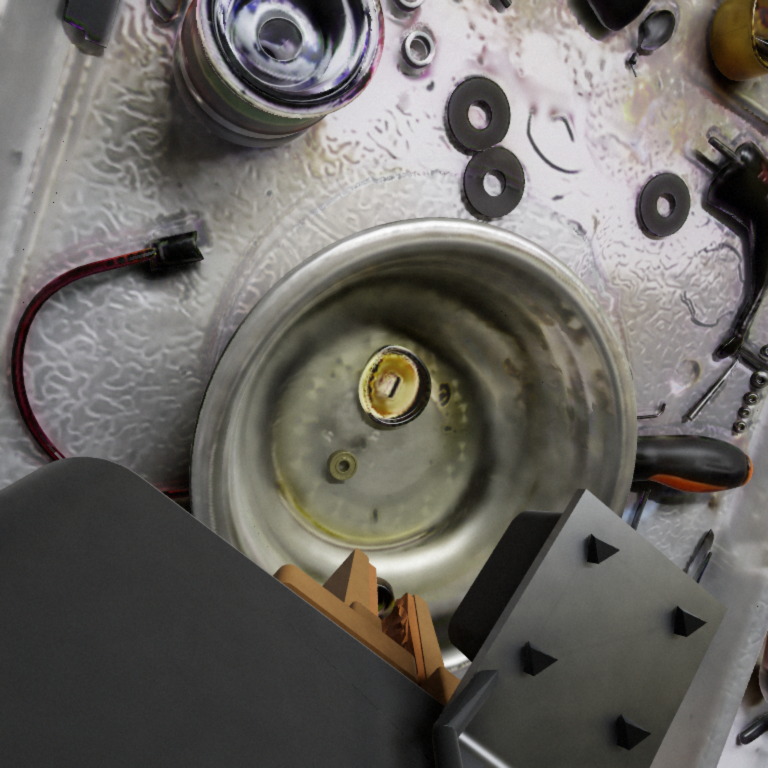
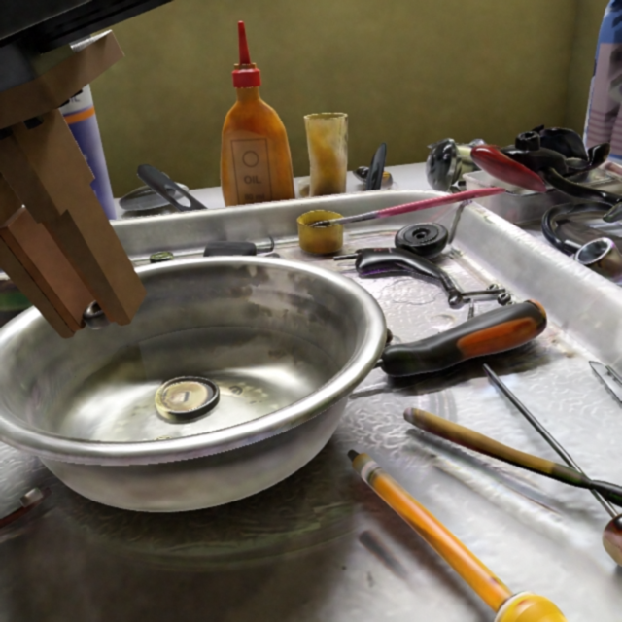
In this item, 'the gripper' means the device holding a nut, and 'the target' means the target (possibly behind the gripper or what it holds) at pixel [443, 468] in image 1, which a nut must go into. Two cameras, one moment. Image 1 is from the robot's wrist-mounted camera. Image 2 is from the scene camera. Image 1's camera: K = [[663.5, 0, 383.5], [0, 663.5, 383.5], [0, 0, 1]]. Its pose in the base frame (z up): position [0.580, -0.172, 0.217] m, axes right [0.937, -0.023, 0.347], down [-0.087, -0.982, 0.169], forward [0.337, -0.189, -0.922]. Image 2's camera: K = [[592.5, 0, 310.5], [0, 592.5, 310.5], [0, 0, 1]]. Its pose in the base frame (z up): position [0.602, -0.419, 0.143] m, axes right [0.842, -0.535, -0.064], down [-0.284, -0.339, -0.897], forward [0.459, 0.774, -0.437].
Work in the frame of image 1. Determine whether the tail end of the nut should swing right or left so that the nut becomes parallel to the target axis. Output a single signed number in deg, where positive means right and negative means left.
20

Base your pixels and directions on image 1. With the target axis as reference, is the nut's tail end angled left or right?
Left

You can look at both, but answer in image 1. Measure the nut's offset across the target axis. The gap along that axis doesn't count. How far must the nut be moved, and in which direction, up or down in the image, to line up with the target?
23.6 mm up

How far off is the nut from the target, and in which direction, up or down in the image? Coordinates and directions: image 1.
23.6 mm down
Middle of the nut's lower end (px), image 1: (373, 594)
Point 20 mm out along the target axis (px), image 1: (475, 490)
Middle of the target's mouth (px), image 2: (184, 324)
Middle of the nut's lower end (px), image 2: (105, 318)
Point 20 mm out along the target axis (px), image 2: (175, 273)
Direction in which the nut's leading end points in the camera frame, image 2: [0.35, 0.75, 0.57]
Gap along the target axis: 21.2 mm
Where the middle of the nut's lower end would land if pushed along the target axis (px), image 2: (120, 380)
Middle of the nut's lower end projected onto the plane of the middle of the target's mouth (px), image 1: (348, 559)
